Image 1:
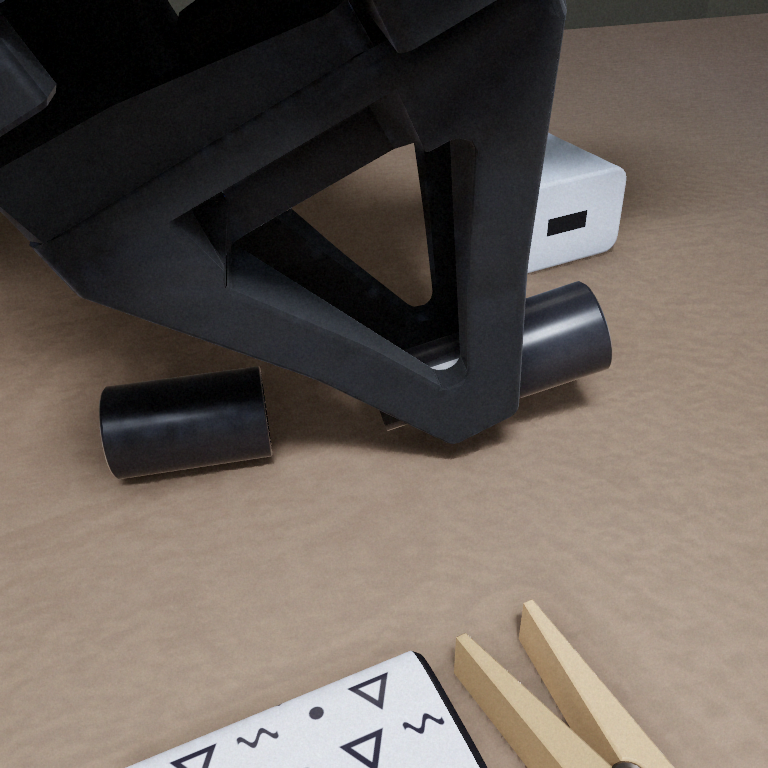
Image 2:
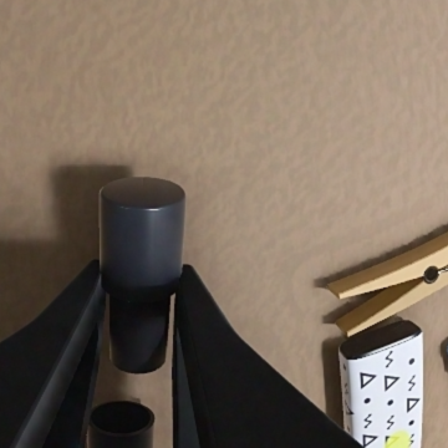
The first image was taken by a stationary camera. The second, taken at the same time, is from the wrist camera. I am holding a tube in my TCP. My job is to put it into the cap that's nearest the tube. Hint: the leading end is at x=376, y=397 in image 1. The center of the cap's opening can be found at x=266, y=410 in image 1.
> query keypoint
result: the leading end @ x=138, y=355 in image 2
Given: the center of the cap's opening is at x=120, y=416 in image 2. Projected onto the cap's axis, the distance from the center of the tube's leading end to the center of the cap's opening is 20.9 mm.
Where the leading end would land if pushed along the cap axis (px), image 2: x=136, y=423
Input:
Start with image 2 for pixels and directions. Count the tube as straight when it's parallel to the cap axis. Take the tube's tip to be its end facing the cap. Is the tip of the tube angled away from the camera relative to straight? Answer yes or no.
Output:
yes
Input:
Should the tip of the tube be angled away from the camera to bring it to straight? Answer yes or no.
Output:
no
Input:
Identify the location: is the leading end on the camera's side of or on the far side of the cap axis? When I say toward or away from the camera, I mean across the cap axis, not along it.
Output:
Camera's side
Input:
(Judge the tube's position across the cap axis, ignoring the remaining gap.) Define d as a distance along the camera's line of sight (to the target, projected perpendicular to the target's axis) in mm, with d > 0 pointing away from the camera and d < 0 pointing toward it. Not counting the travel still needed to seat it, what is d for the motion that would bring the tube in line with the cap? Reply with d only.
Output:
2.9
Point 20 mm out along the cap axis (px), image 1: x=368, y=396
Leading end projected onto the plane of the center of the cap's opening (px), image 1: x=266, y=412
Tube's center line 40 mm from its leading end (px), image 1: x=576, y=330
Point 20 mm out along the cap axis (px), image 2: x=121, y=353
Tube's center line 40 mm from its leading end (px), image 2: x=142, y=206
